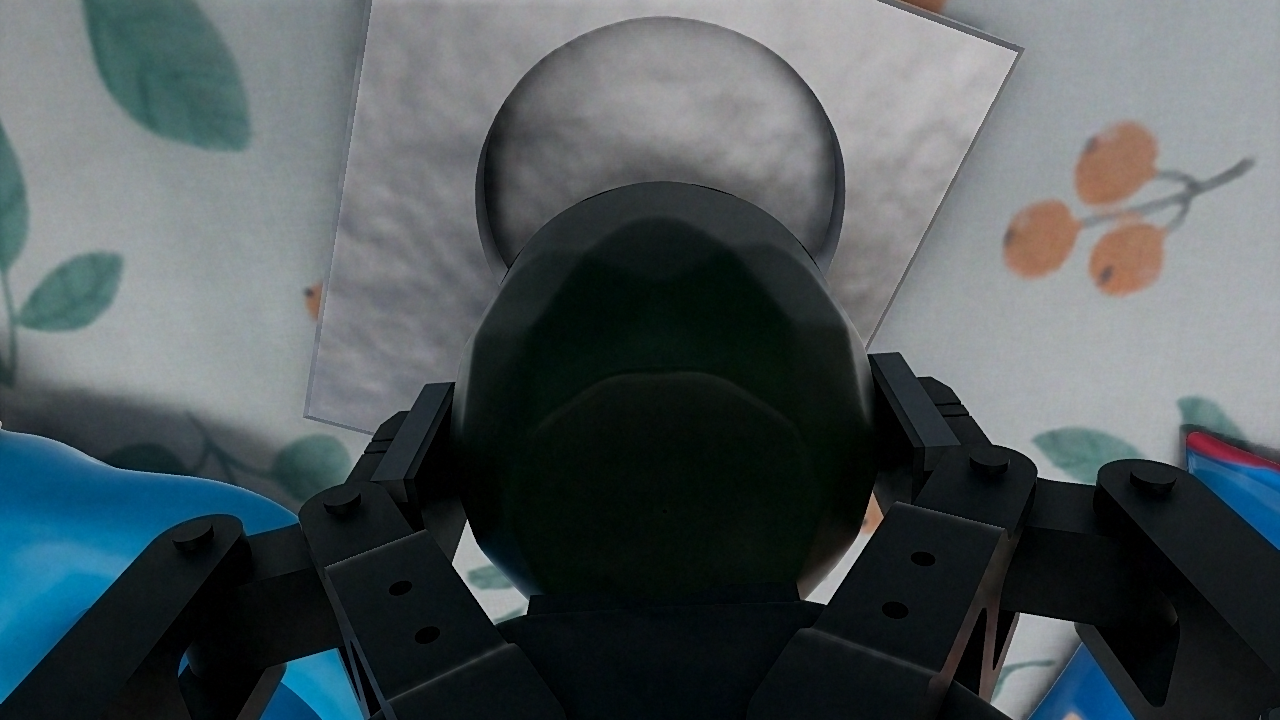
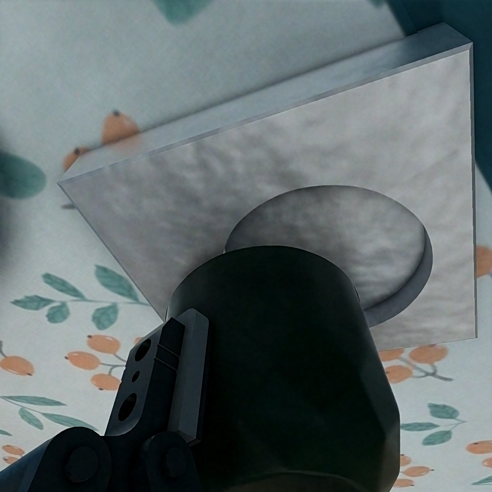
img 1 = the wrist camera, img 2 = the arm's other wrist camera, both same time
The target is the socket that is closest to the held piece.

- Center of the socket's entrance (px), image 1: (660, 215)
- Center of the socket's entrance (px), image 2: (323, 273)
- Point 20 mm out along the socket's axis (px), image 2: (326, 312)
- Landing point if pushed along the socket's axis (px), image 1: (662, 333)

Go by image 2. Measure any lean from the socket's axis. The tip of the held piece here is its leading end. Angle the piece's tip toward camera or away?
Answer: toward
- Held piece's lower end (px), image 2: (263, 327)

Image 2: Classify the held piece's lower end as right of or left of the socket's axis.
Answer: Left
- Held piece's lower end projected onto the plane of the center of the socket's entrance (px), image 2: (265, 301)
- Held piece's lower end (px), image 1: (662, 361)
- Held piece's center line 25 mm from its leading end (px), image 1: (663, 403)

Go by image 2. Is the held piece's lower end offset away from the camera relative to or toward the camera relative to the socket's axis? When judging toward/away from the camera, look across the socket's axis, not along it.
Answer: Away

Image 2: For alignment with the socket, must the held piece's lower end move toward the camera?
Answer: Yes
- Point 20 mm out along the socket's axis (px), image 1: (661, 249)

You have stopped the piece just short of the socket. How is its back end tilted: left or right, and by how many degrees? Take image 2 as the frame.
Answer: Right, 8°
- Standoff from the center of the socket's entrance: 13.7 mm
